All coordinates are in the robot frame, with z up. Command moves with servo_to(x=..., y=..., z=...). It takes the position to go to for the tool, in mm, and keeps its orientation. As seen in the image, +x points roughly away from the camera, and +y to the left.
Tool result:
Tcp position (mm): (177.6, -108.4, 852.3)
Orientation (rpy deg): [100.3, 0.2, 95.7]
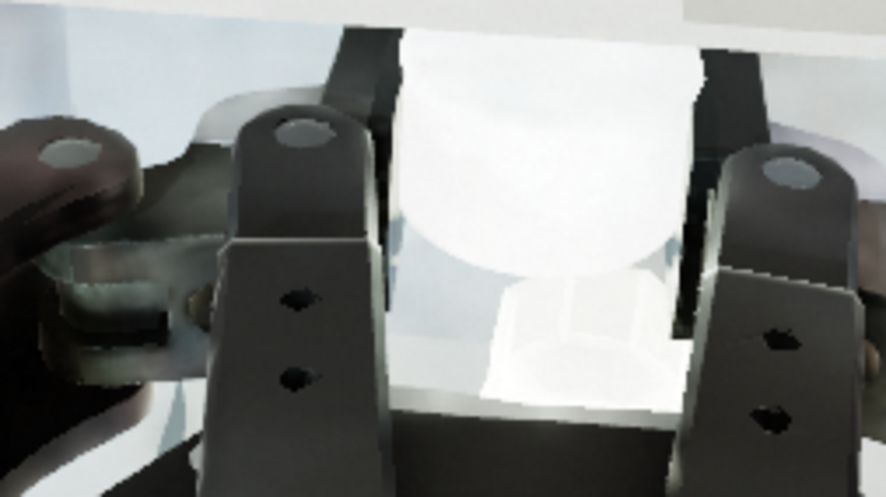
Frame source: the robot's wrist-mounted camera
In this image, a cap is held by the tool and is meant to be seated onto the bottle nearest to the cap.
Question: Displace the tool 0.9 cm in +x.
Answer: servo_to(x=186.6, y=-108.4, z=852.3)

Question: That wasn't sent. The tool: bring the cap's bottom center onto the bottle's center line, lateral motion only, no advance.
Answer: servo_to(x=181.1, y=-116.7, z=852.3)
